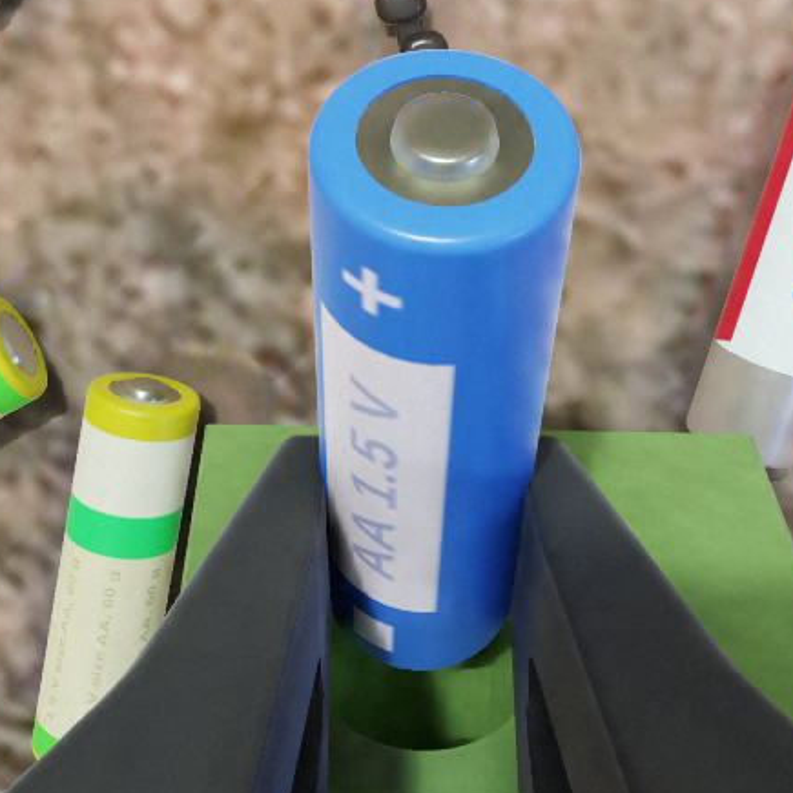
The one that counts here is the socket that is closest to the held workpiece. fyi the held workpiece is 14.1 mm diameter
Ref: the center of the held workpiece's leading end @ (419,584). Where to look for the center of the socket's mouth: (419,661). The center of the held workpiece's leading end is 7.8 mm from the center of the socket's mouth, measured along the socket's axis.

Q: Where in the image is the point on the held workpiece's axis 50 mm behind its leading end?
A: (445,131)

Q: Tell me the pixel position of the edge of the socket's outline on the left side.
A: (310,653)

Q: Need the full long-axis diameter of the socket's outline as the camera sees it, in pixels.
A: 220 px

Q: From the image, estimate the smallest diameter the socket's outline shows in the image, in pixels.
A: 166 px

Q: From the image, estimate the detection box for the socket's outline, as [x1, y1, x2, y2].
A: [310, 583, 529, 750]

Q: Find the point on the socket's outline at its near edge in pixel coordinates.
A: (414,750)

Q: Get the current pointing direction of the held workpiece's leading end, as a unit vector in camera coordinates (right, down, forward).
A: [-0.01, 0.69, 0.72]

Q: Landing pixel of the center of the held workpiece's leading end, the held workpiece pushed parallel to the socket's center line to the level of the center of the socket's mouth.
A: (414,662)

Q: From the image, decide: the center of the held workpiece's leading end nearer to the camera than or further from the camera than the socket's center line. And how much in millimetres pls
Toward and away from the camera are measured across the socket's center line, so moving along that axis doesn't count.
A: 0 mm

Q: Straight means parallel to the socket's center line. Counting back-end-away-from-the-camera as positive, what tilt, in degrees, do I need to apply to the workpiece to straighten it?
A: 21 degrees

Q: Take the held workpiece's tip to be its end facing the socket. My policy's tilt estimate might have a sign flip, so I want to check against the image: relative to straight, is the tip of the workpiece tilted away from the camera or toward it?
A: The tip is tilted away from the camera.

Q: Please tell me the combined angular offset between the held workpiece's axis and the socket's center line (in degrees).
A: 21°
